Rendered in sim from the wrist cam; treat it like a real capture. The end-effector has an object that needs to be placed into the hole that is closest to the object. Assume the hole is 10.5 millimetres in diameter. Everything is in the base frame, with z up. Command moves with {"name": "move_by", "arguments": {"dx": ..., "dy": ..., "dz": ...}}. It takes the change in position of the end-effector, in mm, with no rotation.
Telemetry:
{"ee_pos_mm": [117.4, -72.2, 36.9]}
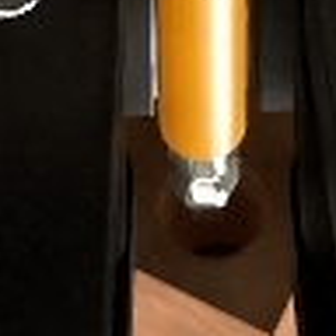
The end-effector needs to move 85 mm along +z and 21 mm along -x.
{"name": "move_by", "arguments": {"dx": -21.0, "dy": 0.0, "dz": 85.0}}
